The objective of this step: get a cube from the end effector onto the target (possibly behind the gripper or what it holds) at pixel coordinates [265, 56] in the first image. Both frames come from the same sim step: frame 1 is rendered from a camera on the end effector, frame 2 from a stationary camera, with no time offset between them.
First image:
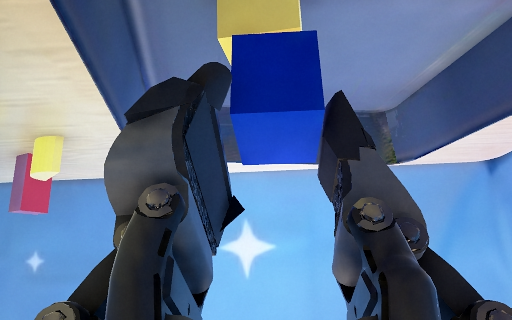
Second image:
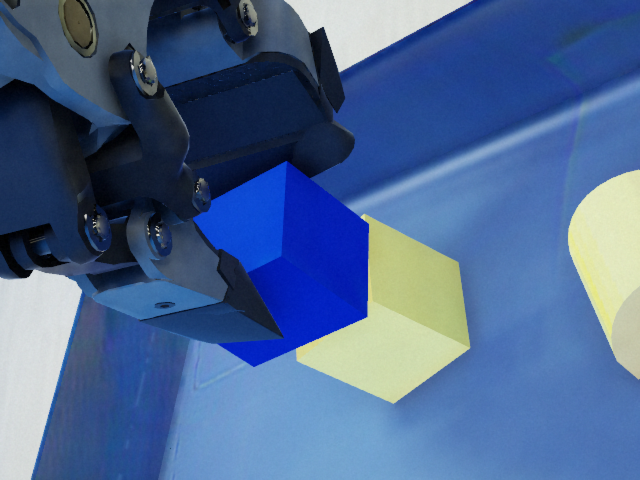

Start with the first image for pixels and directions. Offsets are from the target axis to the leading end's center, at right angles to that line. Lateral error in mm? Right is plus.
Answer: 3 mm
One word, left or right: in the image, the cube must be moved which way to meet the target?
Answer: left
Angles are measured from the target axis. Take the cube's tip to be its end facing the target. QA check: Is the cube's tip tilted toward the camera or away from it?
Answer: The tip is tilted 10° away from the camera.
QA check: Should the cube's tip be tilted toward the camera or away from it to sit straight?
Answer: The tip should be tilted 10° toward the camera.
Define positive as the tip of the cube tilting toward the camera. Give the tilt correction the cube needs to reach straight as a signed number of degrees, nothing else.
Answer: 10
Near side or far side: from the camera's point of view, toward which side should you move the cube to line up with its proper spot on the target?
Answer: Near side
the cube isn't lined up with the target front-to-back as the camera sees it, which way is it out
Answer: back, away from the camera
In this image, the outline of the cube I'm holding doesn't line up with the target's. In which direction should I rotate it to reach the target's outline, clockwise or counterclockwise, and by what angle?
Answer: Counterclockwise, 7°.
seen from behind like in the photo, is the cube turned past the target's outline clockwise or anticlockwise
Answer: clockwise
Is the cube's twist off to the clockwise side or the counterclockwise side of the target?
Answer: clockwise
